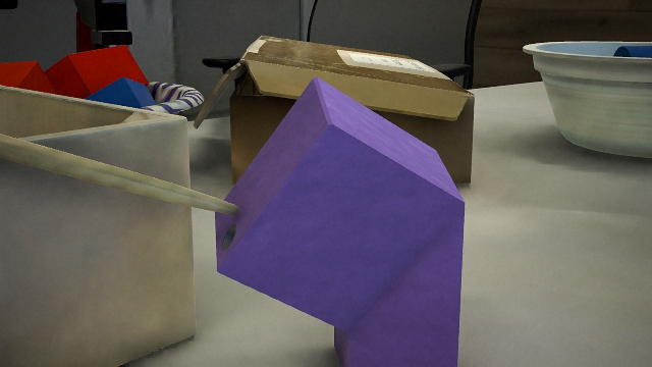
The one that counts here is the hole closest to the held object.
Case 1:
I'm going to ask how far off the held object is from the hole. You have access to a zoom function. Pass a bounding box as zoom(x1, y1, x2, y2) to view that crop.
zoom(130, 140, 280, 290)
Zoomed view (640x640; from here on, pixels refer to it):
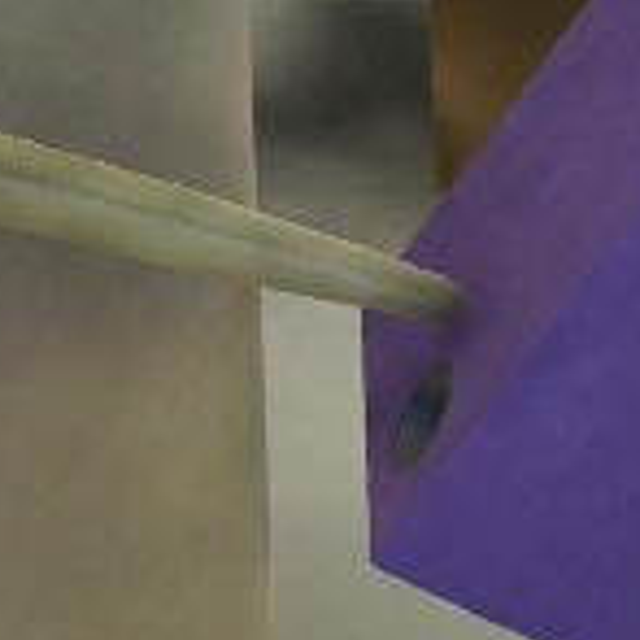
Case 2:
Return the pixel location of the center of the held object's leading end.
[455, 303]
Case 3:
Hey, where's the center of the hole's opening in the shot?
[422, 417]
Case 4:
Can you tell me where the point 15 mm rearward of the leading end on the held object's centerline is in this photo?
[188, 229]
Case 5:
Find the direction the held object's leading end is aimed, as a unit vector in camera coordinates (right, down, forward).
[0.88, 0.27, 0.38]
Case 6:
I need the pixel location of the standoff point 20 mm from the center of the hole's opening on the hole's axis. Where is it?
[90, 255]
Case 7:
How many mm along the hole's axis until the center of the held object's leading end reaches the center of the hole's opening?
1.2 mm
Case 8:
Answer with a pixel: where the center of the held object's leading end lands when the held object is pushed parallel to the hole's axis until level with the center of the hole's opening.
[473, 312]
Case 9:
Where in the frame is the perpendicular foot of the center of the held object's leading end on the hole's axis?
[403, 408]
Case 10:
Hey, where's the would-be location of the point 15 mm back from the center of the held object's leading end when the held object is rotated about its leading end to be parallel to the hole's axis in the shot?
[210, 179]
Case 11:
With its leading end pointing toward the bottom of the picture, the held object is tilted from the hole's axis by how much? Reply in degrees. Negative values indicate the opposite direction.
-11
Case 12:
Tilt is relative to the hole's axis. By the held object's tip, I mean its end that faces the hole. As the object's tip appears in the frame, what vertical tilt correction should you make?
Tip tilted down
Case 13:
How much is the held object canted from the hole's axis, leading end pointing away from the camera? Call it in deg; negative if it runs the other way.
-2
